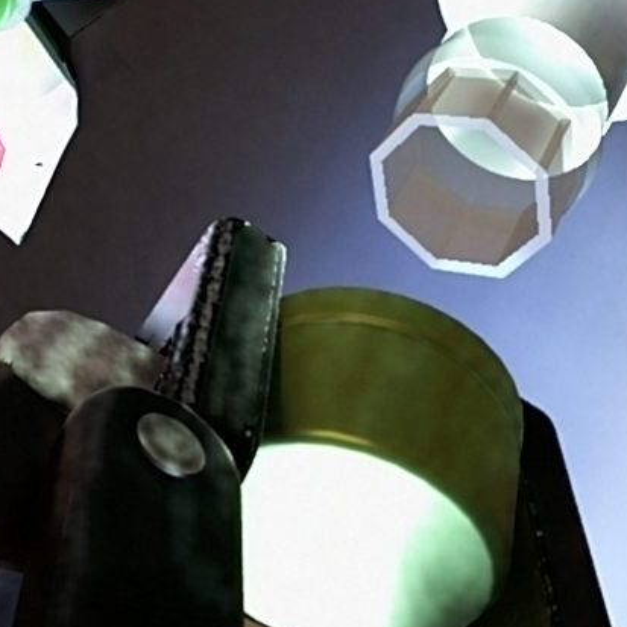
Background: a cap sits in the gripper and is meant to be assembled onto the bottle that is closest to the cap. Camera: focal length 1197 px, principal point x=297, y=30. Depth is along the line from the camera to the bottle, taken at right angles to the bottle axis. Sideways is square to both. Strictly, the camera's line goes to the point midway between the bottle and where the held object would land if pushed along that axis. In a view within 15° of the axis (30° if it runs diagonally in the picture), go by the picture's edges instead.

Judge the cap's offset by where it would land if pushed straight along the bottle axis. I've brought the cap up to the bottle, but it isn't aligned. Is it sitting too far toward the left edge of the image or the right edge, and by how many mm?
The right edge, 2.2 mm
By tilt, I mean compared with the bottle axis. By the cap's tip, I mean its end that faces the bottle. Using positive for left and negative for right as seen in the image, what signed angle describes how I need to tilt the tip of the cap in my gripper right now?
-12°
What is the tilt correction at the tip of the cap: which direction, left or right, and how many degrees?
Right, 12°
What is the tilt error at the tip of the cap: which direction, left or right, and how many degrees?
Left, 12°
